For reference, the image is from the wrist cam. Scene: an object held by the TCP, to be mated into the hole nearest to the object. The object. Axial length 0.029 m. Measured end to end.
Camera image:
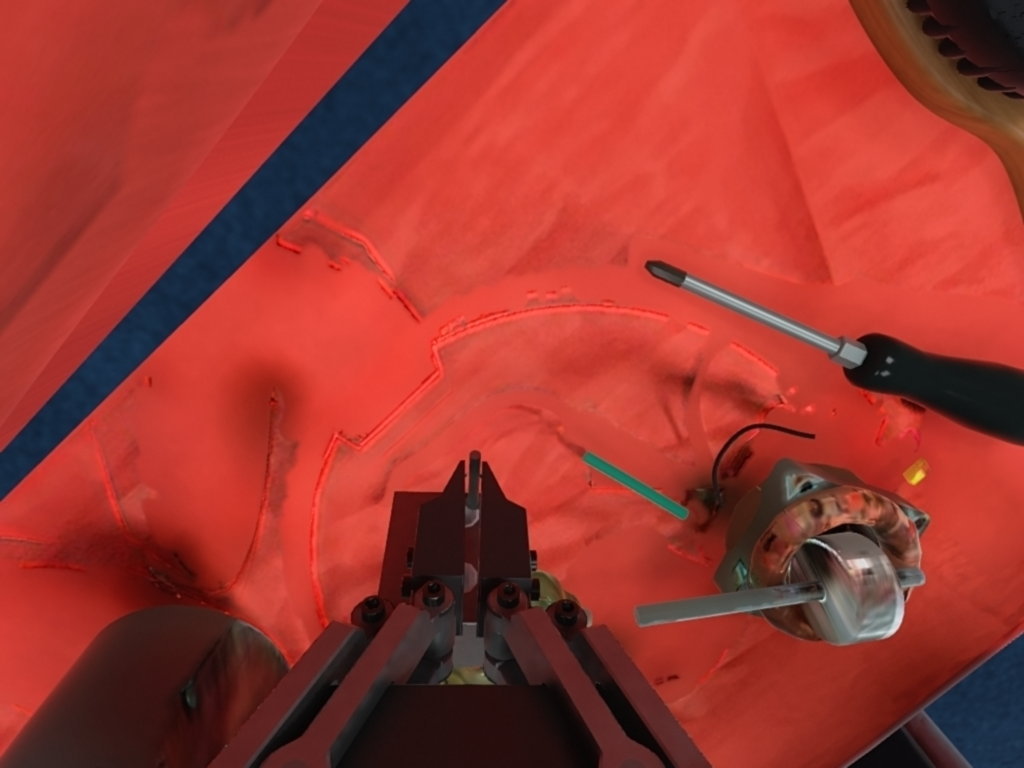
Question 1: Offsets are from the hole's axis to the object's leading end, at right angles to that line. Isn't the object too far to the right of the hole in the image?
Yes
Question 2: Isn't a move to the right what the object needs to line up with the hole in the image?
No
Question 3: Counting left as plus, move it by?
3.5 mm
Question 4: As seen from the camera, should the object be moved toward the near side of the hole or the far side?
near
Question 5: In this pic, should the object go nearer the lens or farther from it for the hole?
Nearer
